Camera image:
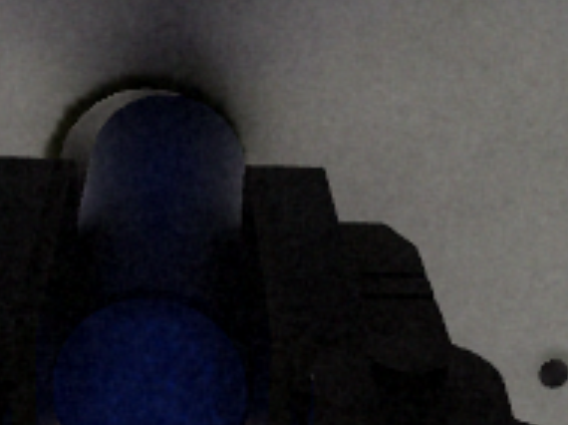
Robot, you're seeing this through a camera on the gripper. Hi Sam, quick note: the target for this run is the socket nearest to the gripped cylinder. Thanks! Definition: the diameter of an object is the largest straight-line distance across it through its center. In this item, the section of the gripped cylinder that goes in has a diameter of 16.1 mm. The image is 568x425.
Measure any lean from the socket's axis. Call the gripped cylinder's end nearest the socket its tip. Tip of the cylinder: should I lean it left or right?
Left.
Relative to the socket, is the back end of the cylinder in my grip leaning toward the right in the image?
No
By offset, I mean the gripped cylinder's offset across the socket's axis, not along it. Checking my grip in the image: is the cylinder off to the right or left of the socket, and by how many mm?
Right, 2.4 mm
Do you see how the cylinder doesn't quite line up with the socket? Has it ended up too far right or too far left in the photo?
It's ended up too far right.
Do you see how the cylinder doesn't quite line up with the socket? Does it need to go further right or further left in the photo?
It needs to go further left.
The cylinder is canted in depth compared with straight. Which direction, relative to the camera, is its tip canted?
Away from the camera
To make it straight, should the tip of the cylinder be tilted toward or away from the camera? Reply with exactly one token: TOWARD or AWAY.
TOWARD
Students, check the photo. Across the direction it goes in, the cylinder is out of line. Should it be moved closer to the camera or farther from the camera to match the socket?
Farther
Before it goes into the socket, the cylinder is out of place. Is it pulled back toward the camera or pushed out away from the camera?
Pulled back
